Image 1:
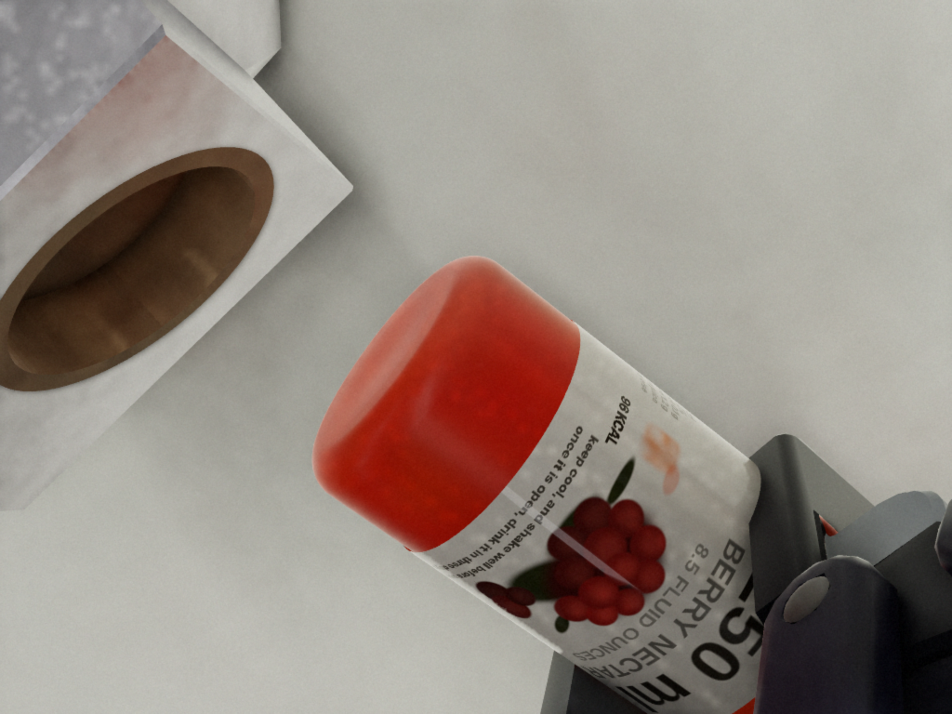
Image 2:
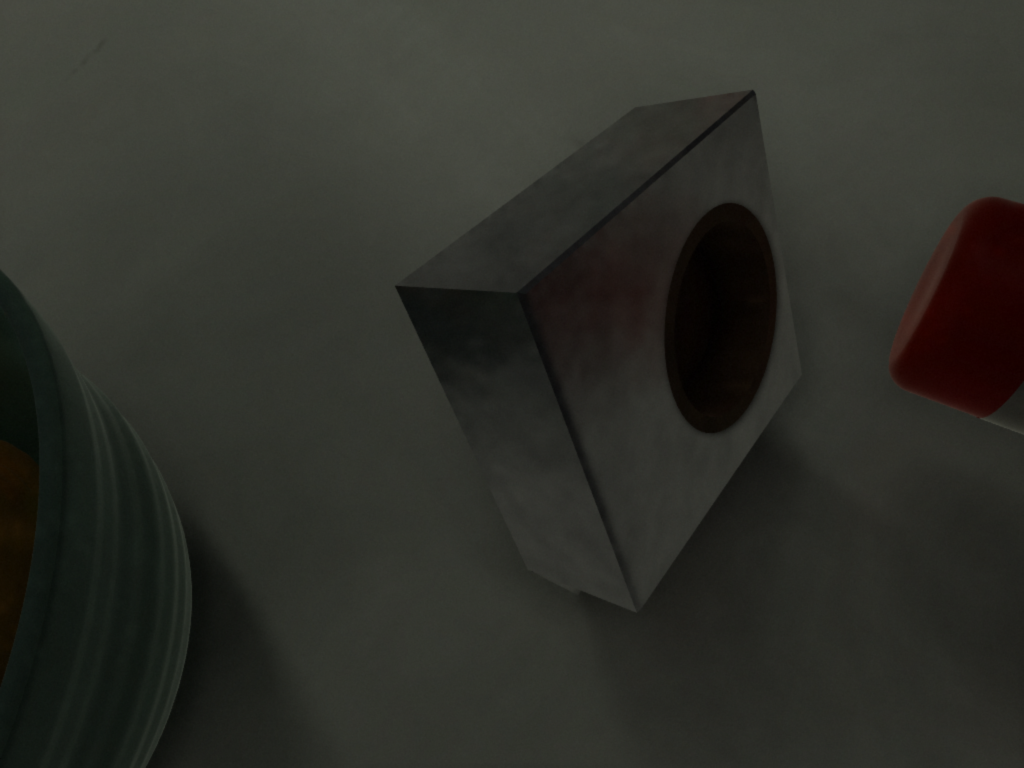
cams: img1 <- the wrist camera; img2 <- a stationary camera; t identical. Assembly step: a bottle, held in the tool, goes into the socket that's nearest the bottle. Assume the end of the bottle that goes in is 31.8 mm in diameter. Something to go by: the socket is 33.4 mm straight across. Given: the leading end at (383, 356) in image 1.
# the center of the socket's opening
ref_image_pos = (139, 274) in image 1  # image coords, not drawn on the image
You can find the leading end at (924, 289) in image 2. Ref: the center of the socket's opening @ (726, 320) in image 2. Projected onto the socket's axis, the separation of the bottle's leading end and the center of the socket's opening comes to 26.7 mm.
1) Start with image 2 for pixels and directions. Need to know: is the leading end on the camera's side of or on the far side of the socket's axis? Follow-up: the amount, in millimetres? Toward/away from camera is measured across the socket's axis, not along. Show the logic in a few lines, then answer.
Image 2: leading end at (924, 289), socket at (726, 320)
Image 1: leading end at (383, 356), socket at (139, 274)
Let g be the gap along the axis, d the offset away from image 2's camera, and s the offset downward in image 2
s ≈ -6.8 mm
In image 2 it looks 29.5 mm out along the axis: 0.89 g + 0.46 d + 0.01 s = 29.5
In image 1 it looks 14.3 mm across the axis (right is positive): 0.95 d - 0.32 s = 14.3
Solving: g = 26.6 mm, d = 12.8 mm
Answer: far side, 12.8 mm
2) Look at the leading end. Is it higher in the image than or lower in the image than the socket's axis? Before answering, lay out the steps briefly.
Leading end at (924, 289), socket at (726, 320)
Gap along the axis ≈ 26.7 mm
Pushed straight in, it lands at (763, 283)
Its miss has a component of 38.8 px up in the image
Scale that way ≈ 5.7 px/mm
Offset = 38.8 / 5.7 = 6.8 mm
Answer: higher
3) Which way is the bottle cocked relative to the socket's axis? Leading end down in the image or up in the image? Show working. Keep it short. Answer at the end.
Leading end at (924, 289)
10 mm back along its center line: (991, 311)
If it were straight, that would be at (997, 291)
The difference has a component of 19.2 px down in the image
At about 6.68 px/mm, that's 19.2 / 6.68 = 2.9 mm
Its rear end leans asin(2.9 / 10) = 17° that way, so its leading end points up in the image
Answer: up
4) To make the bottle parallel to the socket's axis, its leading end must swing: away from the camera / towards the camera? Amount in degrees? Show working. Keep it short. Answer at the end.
If it were straight, the bottle would be seen about 75° from end-on
It's seen about 97° from end-on
Its rear end leans 97 - 75 = 22° away from the camera, so its leading end points towards the camera
Answer: away, 22°
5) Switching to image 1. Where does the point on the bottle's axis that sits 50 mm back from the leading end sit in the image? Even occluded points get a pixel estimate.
(709, 594)
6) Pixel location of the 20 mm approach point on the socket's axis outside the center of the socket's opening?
(248, 401)
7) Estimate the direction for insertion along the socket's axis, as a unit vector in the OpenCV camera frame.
[-0.67, -0.72, 0.19]
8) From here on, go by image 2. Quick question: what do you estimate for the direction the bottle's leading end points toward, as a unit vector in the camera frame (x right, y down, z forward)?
[-0.87, -0.38, 0.31]
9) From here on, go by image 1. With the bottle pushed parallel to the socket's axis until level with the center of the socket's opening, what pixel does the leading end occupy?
(232, 189)
